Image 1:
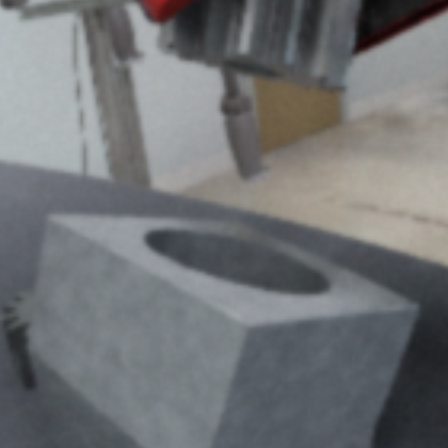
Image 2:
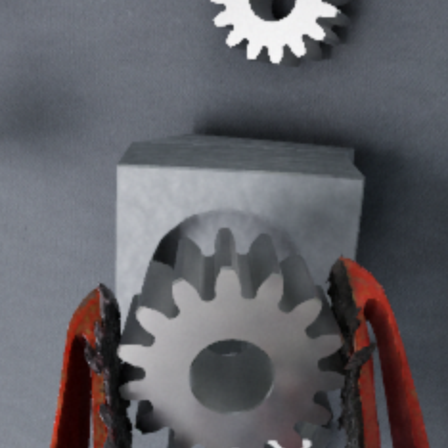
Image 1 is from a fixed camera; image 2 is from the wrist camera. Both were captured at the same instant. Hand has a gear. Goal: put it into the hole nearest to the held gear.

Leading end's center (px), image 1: [251, 68]
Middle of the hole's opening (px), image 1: [238, 258]
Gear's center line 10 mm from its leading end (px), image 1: [258, 26]
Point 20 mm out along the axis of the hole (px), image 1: [259, 171]
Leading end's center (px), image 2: [228, 322]
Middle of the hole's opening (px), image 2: [225, 284]
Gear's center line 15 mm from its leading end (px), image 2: [230, 353]
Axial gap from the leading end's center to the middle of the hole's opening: 4.2 cm
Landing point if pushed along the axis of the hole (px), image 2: [227, 256]
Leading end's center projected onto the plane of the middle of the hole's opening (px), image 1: [212, 246]
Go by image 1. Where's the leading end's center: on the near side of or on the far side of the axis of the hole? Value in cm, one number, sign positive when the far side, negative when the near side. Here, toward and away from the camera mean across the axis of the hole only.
0.5
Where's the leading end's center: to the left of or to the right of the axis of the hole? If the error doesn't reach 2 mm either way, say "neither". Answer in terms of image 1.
Left
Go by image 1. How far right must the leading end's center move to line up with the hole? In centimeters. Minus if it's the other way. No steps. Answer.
0.6
